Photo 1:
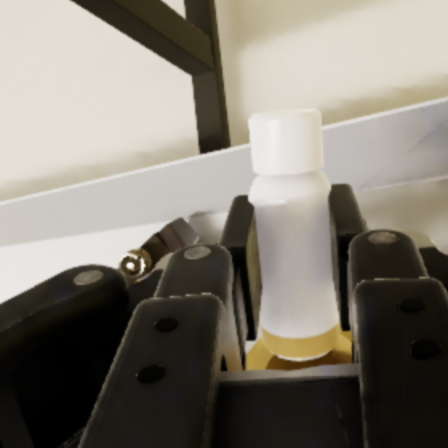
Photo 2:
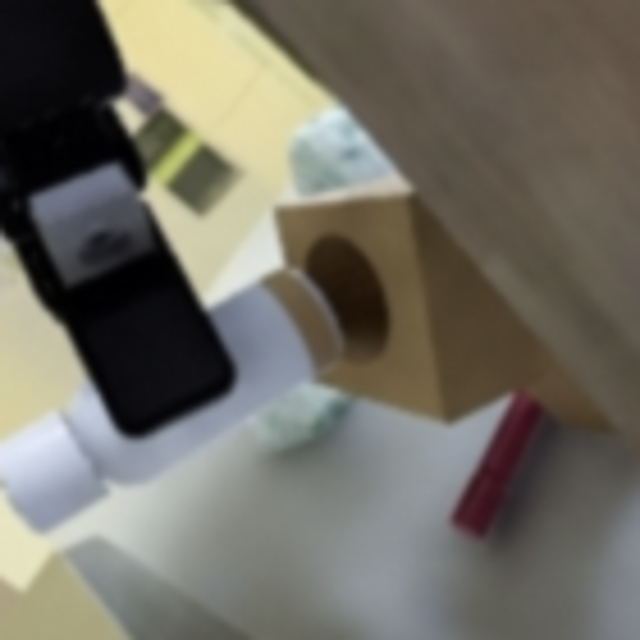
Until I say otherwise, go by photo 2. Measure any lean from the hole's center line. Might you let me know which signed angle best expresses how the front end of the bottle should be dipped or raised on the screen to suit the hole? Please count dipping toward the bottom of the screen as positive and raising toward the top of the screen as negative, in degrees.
+11°
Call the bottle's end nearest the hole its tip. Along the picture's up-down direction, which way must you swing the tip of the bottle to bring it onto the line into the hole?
Downward
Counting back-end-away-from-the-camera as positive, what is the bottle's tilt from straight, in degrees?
12 degrees
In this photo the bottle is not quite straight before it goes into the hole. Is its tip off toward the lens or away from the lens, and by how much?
Toward the lens, 12°
